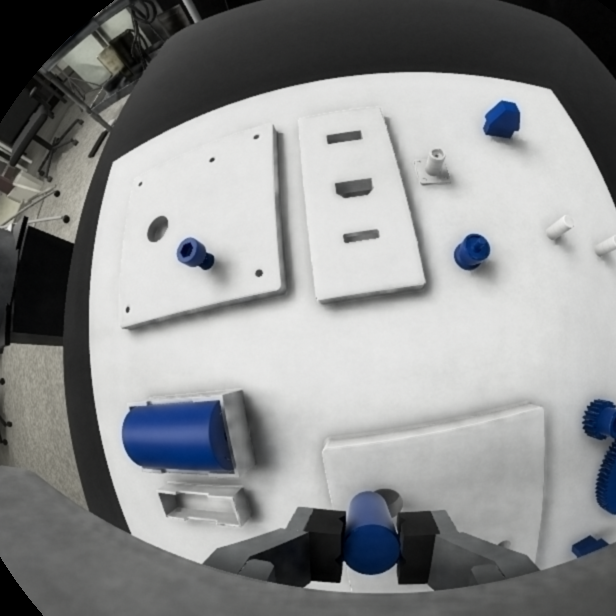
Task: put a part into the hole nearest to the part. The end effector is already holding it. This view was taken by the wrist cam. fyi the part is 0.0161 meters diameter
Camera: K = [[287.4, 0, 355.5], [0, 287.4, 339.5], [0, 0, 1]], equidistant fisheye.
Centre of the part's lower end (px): (368, 508)
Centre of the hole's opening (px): (384, 504)
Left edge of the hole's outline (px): (365, 505)
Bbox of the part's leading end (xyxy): [349, 490, 386, 525]
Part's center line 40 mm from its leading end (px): (370, 540)
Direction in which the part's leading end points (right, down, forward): [0.02, 0.32, 0.95]
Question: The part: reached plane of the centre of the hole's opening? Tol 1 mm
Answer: No
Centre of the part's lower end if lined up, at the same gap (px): (384, 511)
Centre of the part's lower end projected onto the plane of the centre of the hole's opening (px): (368, 502)
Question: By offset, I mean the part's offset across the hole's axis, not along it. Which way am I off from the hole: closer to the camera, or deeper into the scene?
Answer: Closer to the camera.
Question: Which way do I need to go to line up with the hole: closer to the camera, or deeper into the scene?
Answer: Deeper into the scene.
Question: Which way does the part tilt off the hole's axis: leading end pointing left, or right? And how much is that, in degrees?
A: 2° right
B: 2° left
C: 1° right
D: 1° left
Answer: B
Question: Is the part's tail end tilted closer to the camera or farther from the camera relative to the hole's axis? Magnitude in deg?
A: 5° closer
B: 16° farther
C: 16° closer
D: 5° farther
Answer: C
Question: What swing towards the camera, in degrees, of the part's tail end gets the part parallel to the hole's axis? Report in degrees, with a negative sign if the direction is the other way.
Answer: -16
